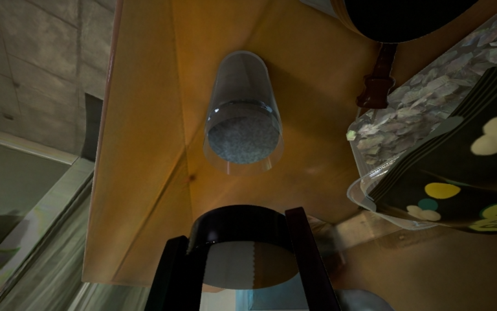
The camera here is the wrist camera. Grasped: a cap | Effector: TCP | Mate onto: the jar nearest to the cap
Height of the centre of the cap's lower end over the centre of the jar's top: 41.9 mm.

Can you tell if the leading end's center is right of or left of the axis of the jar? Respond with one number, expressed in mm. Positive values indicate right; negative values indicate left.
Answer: -1
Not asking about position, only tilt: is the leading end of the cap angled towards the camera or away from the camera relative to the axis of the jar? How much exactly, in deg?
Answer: Away, 7°
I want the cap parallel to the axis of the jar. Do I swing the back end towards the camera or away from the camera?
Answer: Away
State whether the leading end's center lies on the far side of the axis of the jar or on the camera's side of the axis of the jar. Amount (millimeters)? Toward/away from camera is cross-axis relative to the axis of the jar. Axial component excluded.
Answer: Far side, 19 mm
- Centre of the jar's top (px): [243, 140]
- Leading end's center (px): [243, 236]
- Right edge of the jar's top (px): [278, 139]
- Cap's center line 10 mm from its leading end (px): [242, 261]
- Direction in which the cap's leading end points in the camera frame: [-0.01, -0.61, 0.79]
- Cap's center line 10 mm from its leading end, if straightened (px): [243, 262]
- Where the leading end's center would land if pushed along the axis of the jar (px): [242, 164]
